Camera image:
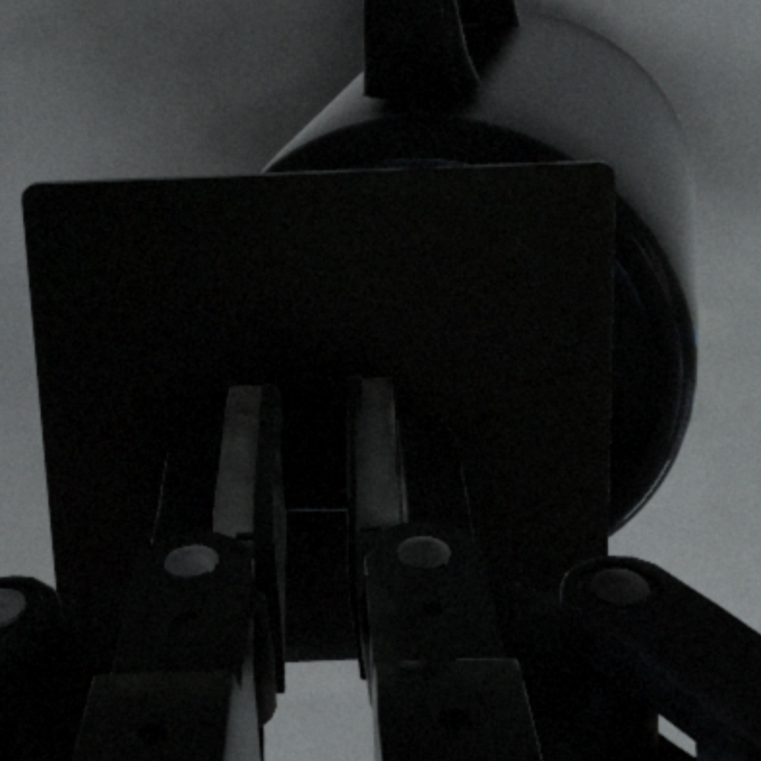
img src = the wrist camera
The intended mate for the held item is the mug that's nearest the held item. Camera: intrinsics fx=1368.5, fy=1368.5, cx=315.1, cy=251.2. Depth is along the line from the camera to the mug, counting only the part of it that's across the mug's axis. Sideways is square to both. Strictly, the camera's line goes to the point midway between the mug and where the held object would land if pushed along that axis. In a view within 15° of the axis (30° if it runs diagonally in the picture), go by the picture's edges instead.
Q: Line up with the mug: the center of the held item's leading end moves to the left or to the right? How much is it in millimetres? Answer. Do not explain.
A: 9.1 mm right
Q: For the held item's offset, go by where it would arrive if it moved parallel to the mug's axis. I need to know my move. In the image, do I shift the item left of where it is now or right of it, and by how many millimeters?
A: Right of it, 9.1 mm
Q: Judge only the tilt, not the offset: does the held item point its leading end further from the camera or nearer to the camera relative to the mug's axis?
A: further
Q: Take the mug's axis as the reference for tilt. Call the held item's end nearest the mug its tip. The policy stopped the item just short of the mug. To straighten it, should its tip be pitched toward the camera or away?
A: Its tip should be pitched toward the camera.
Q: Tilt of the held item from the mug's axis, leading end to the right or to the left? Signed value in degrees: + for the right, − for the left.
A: -12
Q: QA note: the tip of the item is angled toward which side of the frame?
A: Left
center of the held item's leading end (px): (327, 444)
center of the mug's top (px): (430, 369)
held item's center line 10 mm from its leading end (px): (329, 473)
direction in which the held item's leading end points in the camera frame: [-0.02, -0.25, 0.97]
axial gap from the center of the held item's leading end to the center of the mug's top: 35.6 mm
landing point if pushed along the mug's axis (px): (380, 342)
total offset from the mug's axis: 9.1 mm
